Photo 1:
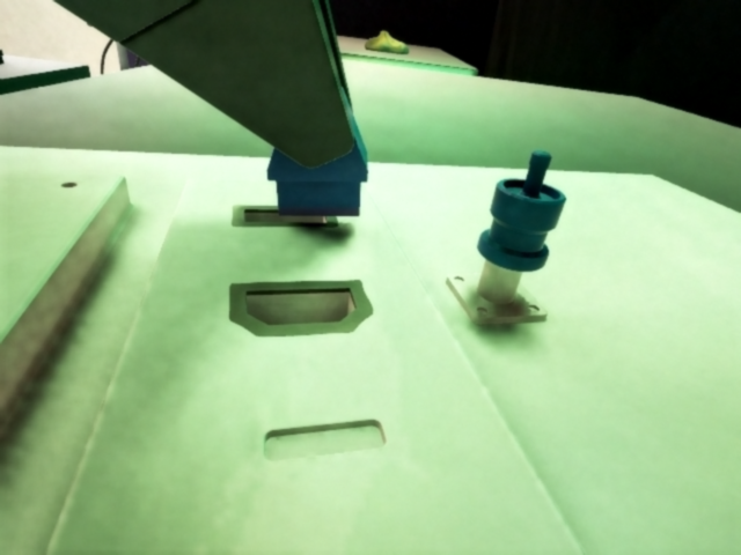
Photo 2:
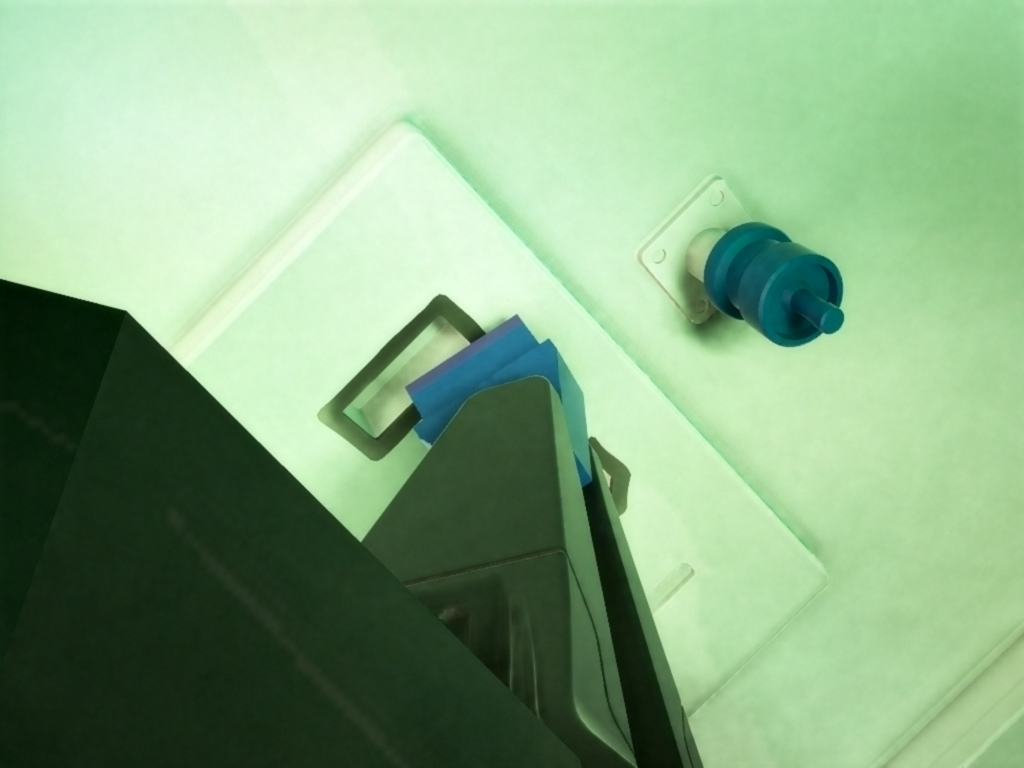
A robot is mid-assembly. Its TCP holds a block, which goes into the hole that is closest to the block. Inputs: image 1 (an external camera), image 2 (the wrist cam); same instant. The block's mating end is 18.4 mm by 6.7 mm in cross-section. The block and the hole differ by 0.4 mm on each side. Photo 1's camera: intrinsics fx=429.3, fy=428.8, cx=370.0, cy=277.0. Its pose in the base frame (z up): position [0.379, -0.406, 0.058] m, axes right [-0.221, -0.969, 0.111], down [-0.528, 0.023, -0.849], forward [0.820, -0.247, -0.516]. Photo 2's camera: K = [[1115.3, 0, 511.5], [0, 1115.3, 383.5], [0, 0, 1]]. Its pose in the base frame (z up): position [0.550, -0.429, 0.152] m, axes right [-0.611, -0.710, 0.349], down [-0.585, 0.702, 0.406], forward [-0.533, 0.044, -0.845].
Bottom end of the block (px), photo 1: (320, 208)
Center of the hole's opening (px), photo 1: (285, 215)
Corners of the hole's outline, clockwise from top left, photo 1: (243, 209), (324, 210), (328, 222), (243, 222)
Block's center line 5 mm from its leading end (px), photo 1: (319, 189)
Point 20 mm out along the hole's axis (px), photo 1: (286, 130)
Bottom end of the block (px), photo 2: (471, 365)
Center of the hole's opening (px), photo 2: (408, 379)
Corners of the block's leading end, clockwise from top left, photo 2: (404, 387), (516, 312), (536, 344), (427, 416)
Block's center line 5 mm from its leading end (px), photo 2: (483, 385)
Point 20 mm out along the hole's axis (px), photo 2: (451, 443)
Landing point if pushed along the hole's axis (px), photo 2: (463, 355)
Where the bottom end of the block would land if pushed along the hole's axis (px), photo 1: (319, 222)
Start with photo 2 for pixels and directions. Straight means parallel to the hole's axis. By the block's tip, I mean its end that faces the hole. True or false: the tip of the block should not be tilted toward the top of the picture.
True
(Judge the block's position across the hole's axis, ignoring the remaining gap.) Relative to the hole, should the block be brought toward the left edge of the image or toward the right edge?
It should be brought toward the left edge.
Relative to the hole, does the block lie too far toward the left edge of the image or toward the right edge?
It lies too far toward the right edge.
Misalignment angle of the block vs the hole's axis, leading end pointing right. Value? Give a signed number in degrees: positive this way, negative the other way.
-1
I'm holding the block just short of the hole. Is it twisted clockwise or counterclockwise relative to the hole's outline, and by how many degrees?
Clockwise, 10 degrees.
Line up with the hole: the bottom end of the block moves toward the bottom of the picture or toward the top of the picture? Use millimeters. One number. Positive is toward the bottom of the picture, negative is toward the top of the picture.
2.3
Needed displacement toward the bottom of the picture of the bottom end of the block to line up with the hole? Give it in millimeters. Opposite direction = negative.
2.3
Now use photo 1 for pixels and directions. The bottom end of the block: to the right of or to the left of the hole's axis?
Right
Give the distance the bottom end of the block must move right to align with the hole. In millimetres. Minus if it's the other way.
-8.0
